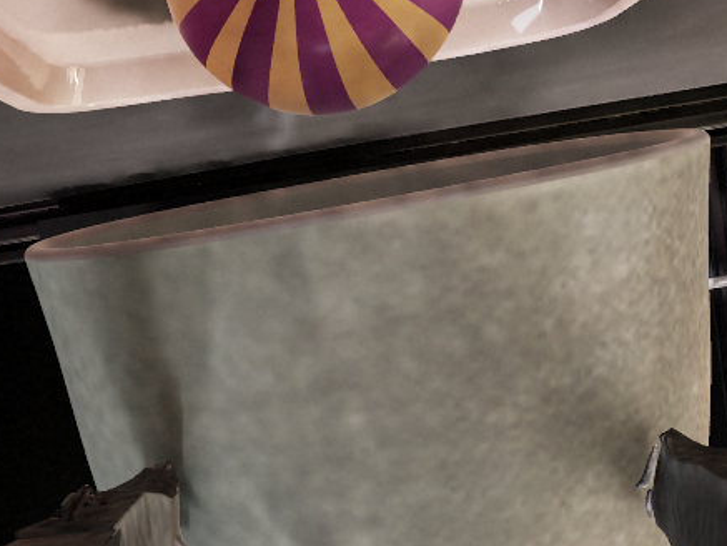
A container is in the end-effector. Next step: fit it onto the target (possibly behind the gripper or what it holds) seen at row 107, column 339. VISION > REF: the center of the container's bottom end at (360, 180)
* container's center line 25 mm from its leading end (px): (380, 310)
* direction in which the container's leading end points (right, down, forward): [-0.16, -0.96, -0.21]
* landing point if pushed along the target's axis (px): (349, 106)
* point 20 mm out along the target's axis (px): (356, 214)
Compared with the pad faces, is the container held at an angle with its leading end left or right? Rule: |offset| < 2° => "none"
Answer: left
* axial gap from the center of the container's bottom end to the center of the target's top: 0.0139 m
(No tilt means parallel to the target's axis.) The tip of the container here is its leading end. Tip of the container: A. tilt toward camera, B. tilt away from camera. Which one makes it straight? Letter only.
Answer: B
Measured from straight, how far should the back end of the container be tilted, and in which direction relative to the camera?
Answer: 6.9°, toward the camera
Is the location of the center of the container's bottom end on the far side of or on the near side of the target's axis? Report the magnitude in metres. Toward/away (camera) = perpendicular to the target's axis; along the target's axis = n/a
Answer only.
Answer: 0.0002 m to the far side
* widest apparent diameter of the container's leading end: 690 px
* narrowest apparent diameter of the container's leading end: 26 px
